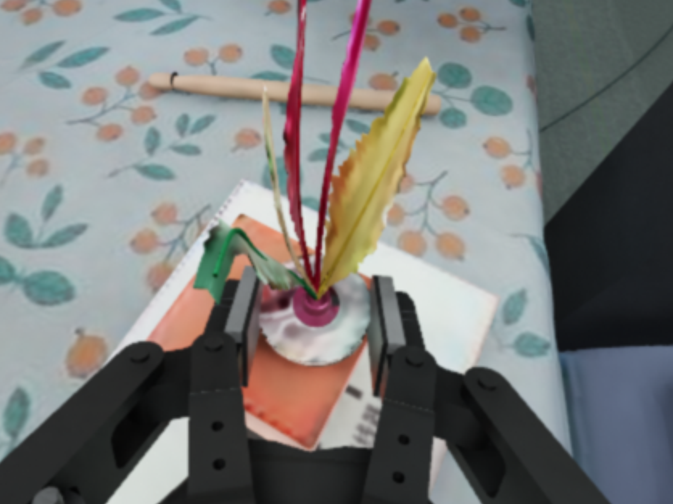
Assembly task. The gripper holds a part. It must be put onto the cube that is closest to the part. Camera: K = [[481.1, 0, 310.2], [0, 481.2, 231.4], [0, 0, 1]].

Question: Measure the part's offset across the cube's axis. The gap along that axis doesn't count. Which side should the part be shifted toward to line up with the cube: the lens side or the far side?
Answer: the far side
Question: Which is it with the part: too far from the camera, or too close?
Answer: Too close to the camera, 2.1 mm.
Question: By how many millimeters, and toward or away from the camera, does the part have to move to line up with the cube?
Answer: 2.1 mm away from the camera.
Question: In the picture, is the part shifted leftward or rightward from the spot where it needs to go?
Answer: It's shifted rightward.
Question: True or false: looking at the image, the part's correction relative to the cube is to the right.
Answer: False
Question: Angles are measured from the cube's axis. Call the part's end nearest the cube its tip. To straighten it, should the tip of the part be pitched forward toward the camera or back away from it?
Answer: The tip should be pitched forward toward the camera.
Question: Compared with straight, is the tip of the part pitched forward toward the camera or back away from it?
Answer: The tip is pitched back away from the camera.
